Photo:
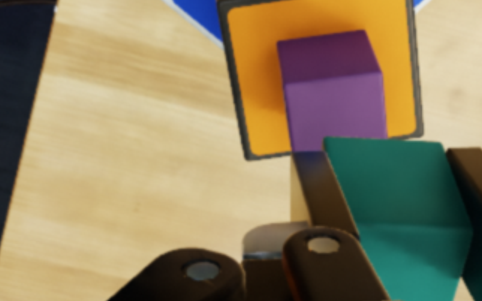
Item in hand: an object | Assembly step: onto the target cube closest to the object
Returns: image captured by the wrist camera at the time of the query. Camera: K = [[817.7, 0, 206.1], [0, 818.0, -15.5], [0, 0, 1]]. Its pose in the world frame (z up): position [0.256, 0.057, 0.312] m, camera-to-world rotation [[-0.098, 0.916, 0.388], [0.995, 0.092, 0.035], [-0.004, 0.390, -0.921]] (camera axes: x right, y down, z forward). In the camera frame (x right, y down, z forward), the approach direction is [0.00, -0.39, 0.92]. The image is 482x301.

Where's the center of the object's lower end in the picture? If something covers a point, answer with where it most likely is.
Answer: (373, 182)

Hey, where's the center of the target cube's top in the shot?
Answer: (337, 121)

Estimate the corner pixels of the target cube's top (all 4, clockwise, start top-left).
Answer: (282, 84), (383, 71), (390, 156), (293, 168)

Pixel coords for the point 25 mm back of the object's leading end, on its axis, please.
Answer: (395, 275)

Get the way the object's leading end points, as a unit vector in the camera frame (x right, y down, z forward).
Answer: [0.01, -0.49, 0.87]

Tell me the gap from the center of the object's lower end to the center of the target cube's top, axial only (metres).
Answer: 0.034 m

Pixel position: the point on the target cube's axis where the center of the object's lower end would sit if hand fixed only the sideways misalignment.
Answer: (359, 204)

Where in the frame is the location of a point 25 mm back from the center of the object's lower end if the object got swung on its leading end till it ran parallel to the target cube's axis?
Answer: (397, 263)

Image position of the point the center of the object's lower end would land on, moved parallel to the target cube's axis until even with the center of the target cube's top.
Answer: (348, 101)

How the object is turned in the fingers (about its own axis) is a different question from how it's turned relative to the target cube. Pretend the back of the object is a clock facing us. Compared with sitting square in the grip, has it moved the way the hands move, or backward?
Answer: It has moved the way the hands move, 5°.

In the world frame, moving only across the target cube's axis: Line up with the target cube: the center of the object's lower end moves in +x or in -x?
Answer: +x

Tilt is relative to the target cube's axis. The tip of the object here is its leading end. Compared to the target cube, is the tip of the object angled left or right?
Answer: Right.

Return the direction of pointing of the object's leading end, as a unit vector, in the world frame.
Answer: [-0.11, -0.01, -0.99]

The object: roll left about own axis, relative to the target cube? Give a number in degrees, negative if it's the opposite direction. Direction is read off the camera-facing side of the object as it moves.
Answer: -12

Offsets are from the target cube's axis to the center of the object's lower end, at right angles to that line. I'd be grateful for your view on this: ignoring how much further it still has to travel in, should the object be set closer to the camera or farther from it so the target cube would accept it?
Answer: farther

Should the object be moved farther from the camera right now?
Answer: Yes

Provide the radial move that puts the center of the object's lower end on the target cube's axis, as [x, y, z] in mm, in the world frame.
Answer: [6.1, -2.0, 0.0]

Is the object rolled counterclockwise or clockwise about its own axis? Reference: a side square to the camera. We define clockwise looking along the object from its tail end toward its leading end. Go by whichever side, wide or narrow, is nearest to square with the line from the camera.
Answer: clockwise

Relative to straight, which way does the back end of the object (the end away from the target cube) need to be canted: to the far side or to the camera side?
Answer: Camera side

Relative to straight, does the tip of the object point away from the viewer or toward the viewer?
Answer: toward
